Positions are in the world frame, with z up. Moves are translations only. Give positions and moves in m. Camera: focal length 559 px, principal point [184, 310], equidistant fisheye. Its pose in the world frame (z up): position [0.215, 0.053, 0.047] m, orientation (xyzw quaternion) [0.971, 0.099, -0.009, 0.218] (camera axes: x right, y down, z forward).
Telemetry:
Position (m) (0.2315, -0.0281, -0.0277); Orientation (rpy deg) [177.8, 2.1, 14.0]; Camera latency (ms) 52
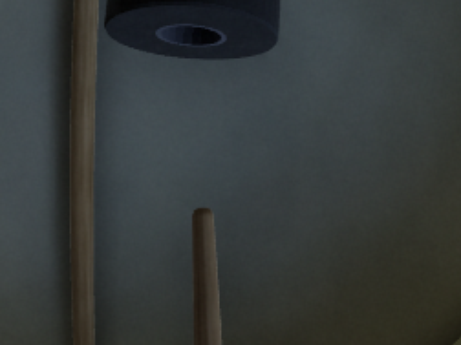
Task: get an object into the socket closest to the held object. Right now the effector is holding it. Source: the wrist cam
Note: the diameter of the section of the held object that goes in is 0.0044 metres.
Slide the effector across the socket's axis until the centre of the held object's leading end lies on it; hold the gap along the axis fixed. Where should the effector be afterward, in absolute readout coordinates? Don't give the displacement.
(0.2273, -0.0280, -0.0253)
